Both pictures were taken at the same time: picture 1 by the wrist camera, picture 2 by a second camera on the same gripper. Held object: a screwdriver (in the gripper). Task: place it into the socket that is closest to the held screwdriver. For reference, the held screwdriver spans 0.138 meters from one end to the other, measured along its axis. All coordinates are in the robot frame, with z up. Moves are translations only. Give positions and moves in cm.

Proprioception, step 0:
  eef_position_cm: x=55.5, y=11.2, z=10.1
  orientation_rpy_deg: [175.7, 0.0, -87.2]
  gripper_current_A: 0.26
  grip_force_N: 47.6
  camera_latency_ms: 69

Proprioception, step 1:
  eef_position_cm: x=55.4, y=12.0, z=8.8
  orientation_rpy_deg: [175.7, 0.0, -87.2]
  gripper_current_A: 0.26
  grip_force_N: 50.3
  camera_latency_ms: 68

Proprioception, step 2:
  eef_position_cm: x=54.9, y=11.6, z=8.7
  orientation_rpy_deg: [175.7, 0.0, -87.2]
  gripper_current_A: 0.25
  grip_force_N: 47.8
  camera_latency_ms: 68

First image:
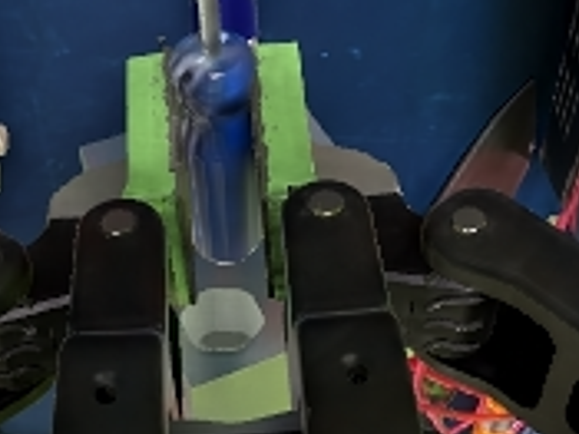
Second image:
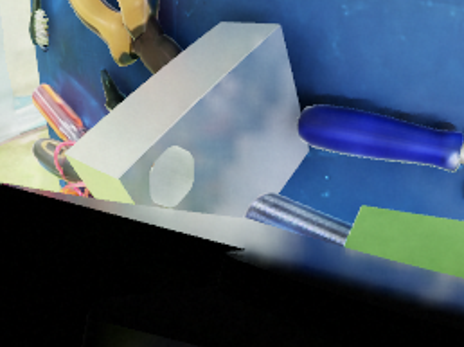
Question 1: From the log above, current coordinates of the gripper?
x=54.9, y=11.6, z=8.7

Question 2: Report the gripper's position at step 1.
x=55.4, y=12.0, z=8.8
